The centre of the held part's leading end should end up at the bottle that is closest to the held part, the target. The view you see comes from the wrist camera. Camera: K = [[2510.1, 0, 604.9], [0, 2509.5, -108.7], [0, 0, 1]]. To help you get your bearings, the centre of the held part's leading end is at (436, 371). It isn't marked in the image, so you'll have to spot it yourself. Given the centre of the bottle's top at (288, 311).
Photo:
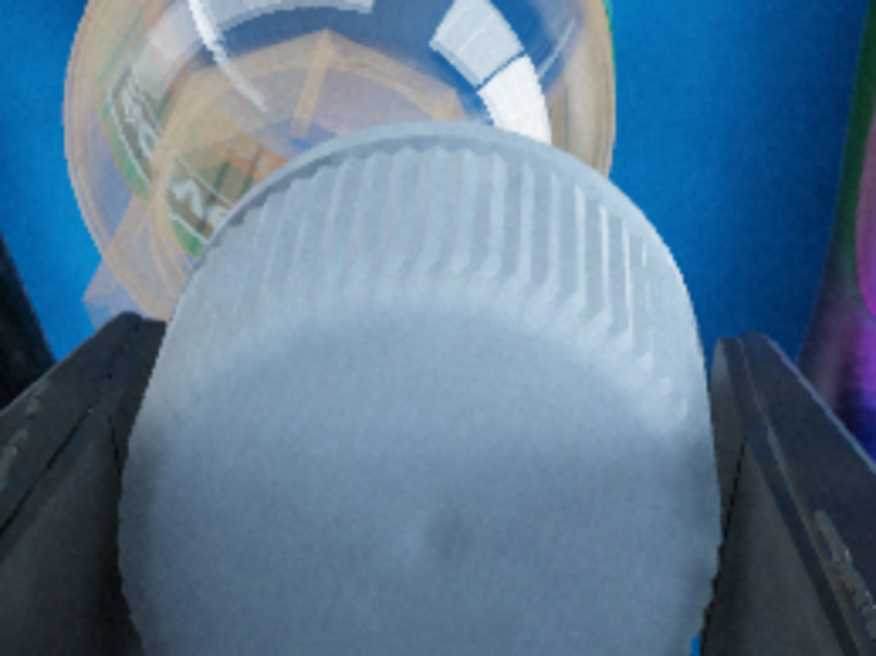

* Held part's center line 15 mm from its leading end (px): (424, 484)
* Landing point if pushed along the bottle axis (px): (445, 291)
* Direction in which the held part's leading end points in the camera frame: [-0.02, -0.22, 0.98]
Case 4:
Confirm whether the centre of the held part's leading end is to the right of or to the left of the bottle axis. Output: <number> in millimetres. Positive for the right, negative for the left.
9.7
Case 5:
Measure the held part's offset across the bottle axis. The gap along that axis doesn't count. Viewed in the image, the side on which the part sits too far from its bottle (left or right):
Right
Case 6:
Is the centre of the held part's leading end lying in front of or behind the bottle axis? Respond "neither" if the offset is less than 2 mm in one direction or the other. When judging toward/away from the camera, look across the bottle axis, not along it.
In front
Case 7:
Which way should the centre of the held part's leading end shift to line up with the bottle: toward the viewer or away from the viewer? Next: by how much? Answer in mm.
3.3 mm away
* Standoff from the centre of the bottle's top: 12.9 mm
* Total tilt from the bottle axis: 0°
